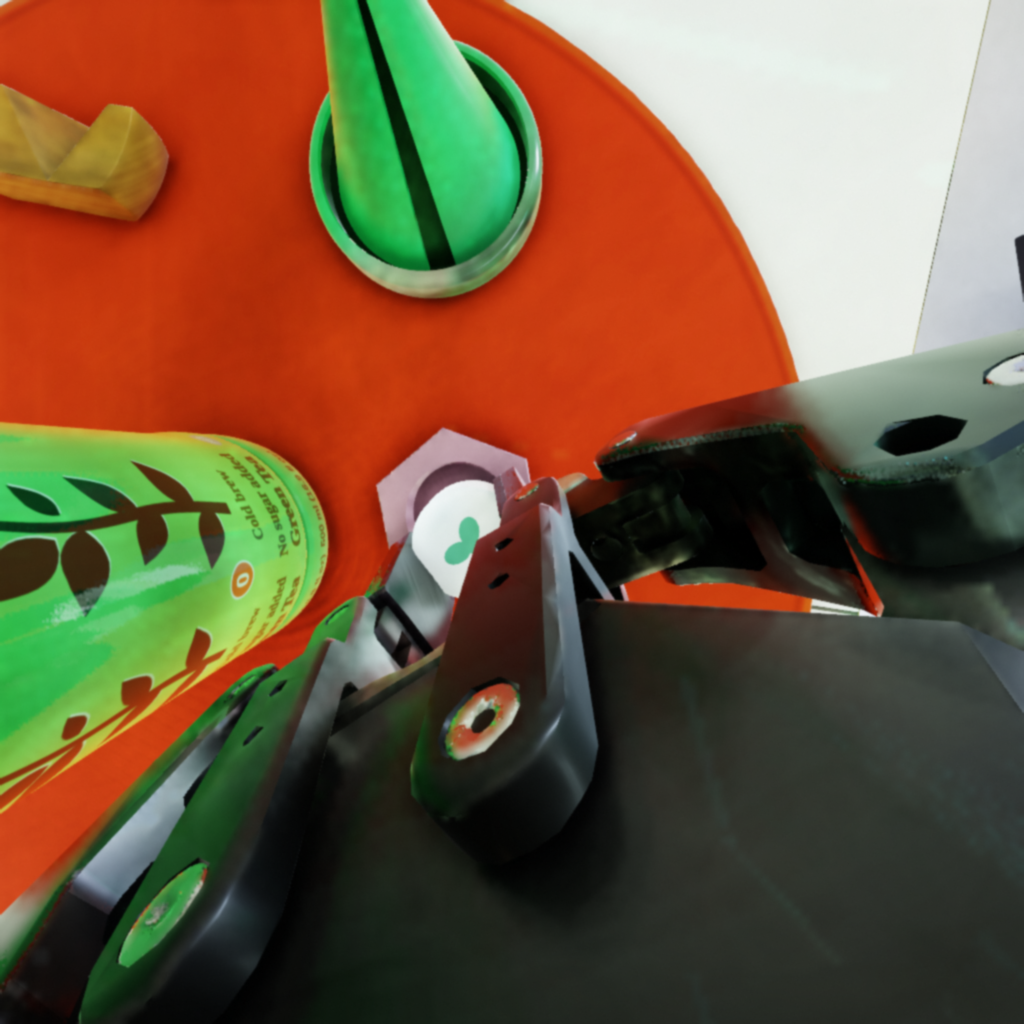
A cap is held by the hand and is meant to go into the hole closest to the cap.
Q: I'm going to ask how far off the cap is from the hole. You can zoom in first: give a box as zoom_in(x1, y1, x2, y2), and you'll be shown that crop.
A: zoom_in(350, 410, 620, 680)
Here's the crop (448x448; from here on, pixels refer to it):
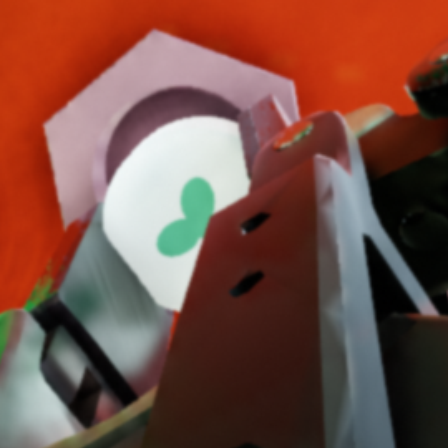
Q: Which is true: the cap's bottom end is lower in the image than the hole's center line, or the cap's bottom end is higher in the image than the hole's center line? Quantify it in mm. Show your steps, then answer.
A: Leading end at (205, 201), hole at (180, 175)
Gap along the axis ≈ 3.8 mm
Pushed straight in, it lands at (207, 198)
Its miss has a component of 23.2 px down in the image
Scale that way ≈ 5.48 px/mm
Offset = 23.2 / 5.48 = 4.2 mm
=> Lower, 4.2 mm
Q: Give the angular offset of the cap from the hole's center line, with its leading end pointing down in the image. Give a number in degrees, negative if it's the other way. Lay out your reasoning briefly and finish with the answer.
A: Leading end at (205, 201)
10 mm back along its center line: (201, 215)
If it were straight, that would be at (198, 210)
The difference has a component of 4.9 px down in the image
At about 6.03 px/mm, that's 4.9 / 6.03 = 0.8 mm
Its tail end leans asin(0.8 / 10) = 5° that way, so its leading end points up in the image
=> -5
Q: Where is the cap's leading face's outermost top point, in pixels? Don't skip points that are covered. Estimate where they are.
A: (204, 115)
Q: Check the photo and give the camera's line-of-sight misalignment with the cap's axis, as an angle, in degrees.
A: 13°
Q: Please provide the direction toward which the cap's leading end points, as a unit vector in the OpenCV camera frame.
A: [-0.01, -0.18, 0.98]
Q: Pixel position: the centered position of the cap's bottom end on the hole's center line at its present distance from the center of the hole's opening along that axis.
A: (177, 177)
